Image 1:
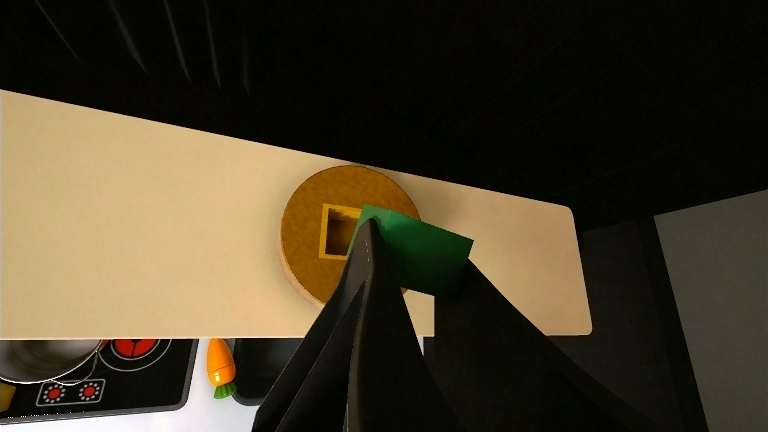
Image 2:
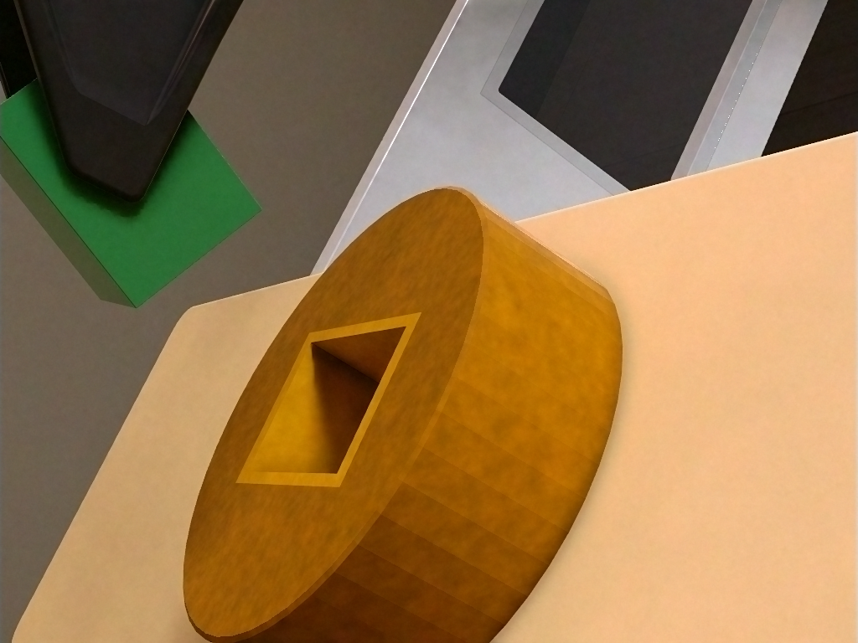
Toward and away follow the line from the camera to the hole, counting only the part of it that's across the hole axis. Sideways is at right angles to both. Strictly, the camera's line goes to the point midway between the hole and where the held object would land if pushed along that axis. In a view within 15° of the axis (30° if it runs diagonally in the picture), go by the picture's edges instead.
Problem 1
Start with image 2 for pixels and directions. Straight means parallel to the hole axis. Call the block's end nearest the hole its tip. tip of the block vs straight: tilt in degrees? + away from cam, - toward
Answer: -4°

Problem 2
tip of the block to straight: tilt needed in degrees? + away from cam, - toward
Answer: +4°

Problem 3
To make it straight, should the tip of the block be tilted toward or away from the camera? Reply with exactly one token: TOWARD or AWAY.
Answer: AWAY

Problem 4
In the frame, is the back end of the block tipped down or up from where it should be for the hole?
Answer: up

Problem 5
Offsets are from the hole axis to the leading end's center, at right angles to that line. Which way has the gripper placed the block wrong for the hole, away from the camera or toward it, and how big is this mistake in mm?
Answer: Away from the camera, 7.8 mm.

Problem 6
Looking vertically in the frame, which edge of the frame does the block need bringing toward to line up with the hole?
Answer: The bottom edge
